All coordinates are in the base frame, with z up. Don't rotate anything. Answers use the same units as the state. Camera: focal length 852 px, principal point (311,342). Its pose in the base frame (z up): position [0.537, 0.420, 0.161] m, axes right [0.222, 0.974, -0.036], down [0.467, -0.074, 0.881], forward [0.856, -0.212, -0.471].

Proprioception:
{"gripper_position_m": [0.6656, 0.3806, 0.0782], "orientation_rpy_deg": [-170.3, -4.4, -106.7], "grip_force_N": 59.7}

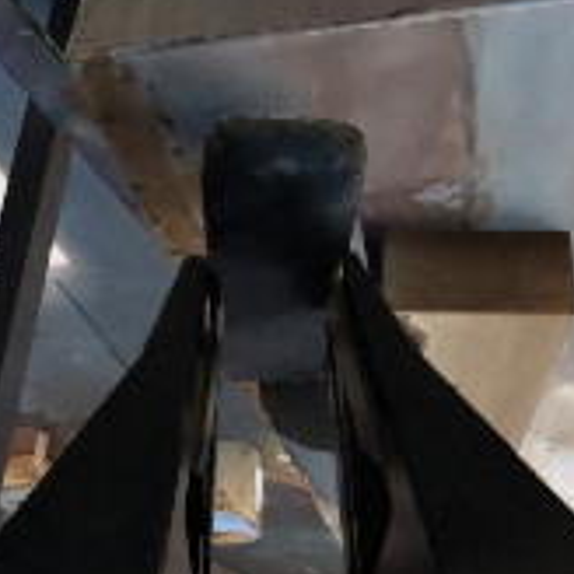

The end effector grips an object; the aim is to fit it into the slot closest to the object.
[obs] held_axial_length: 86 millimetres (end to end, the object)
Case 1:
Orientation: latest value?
[-170.3, -4.4, -106.7]
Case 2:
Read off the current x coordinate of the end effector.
0.6656
